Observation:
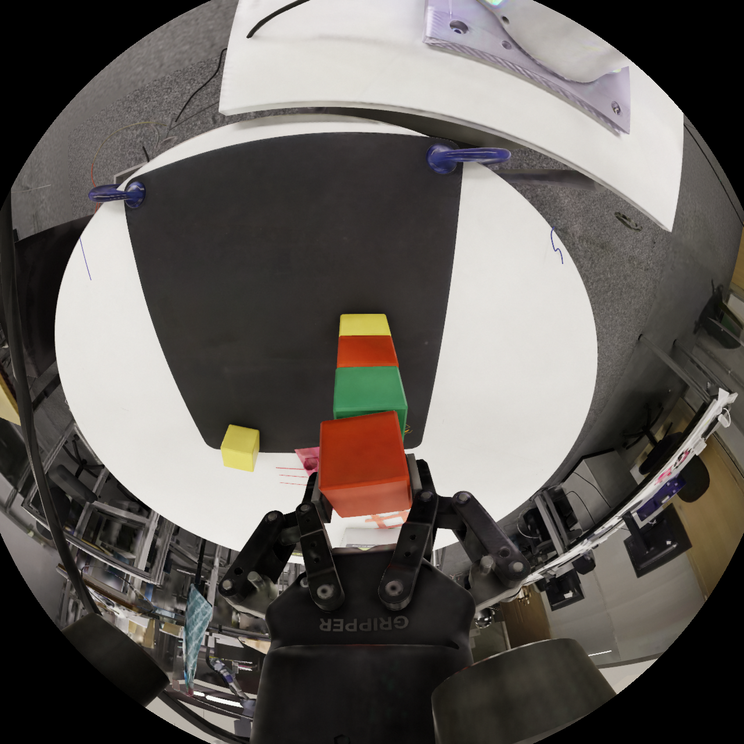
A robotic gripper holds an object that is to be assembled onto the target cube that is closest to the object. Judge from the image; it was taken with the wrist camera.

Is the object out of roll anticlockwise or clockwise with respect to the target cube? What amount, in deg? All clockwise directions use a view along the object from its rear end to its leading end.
10° anticlockwise
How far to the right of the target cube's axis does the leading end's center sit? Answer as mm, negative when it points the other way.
-4.9
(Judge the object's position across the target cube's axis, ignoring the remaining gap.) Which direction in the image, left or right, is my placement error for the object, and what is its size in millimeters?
Left, 4.9 mm
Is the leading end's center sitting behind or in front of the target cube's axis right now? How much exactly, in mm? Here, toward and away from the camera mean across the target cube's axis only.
0.5 mm in front
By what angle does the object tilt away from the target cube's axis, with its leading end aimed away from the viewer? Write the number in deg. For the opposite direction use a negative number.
-5
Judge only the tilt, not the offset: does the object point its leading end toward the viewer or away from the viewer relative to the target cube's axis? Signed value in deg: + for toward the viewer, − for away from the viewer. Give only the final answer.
5
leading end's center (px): (364, 436)
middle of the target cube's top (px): (370, 434)
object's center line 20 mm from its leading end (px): (366, 460)
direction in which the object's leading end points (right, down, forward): [-0.08, -0.65, 0.75]
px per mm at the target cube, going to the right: 1.4
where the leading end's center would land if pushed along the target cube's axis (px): (363, 434)
